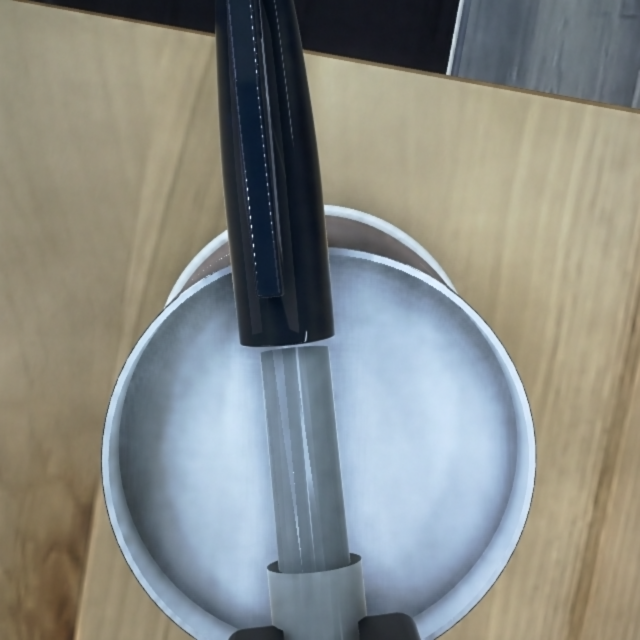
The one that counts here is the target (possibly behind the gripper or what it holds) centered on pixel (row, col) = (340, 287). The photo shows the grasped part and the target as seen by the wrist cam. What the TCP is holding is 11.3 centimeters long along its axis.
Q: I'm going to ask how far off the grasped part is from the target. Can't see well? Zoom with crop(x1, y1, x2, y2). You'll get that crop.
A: crop(150, 300, 440, 590)
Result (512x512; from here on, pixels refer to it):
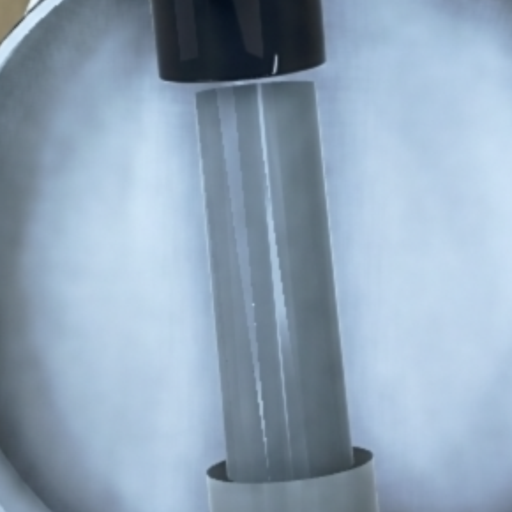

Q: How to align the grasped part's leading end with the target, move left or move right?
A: left

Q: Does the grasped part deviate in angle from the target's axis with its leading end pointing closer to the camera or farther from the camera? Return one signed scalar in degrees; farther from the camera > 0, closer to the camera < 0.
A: 11

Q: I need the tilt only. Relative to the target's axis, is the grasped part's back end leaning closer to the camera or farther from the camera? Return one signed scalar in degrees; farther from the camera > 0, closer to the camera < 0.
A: -11

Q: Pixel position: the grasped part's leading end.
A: (254, 88)

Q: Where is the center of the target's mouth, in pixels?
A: (243, 71)

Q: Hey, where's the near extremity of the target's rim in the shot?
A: (243, 79)

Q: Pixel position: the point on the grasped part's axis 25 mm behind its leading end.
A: (287, 439)

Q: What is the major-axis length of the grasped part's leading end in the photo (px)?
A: 123 px

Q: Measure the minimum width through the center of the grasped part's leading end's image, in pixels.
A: 10 px

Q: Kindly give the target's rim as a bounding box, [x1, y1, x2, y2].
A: [173, 62, 313, 82]

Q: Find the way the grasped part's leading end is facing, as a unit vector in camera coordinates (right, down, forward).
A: [-0.10, -0.99, 0.12]

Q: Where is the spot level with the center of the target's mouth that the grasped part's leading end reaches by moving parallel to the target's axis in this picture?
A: (252, 70)
